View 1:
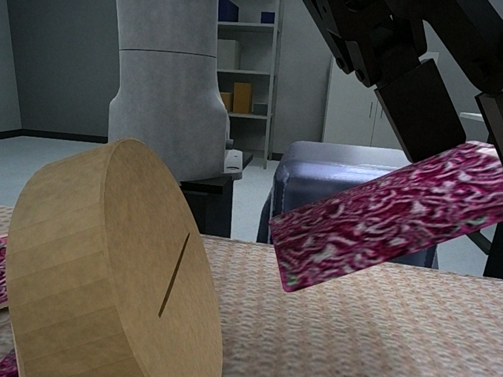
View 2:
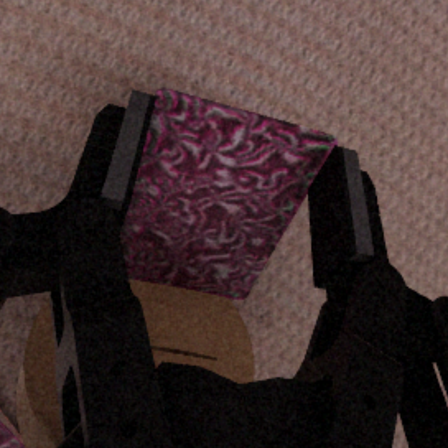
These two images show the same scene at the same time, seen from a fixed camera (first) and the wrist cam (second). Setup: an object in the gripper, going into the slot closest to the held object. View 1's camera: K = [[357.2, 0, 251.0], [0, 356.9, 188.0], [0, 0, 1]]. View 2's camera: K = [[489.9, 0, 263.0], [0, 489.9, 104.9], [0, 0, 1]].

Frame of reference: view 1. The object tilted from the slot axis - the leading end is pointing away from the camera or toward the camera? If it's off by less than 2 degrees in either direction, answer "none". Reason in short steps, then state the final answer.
Leading end at [274, 248]
50 mm back along its center line: [416, 195]
If it were straight, that would be at [418, 203]
The difference has a component of 1.2 px toward the camera
At about 1.12 px/mm, that's 1.2 / 1.12 = 1.1 mm
Its tail end leans asin(1.1 / 50) = 1° that way, so its leading end points away from the camera
=> none
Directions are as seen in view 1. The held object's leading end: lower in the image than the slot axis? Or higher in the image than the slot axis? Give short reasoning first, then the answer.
Leading end at [274, 248], slot at [177, 265]
Gap along the axis ≈ 33.1 mm
Pushed straight in, it lands at [182, 277]
Its miss has a component of 12.8 px down in the image
Scale that way ≈ 2.96 px/mm
Offset = 12.8 / 2.96 = 4.3 mm
=> lower
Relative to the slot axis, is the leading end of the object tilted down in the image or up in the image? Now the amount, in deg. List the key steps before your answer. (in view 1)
Leading end at [274, 248]
50 mm back along its center line: [416, 195]
If it were straight, that would be at [418, 203]
The difference has a component of 8.2 px up in the image
At about 3.09 px/mm, that's 8.2 / 3.09 = 2.7 mm
Its tail end leans asin(2.7 / 50) = 3° that way, so its leading end points down in the image
=> 3 degrees down
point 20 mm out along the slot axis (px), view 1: [233, 248]
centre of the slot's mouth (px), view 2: [149, 346]
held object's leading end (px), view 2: [173, 286]
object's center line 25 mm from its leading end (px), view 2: [192, 246]
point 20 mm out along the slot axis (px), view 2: [162, 317]
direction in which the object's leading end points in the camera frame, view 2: [-0.36, 0.77, 0.52]
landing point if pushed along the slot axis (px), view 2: [152, 336]
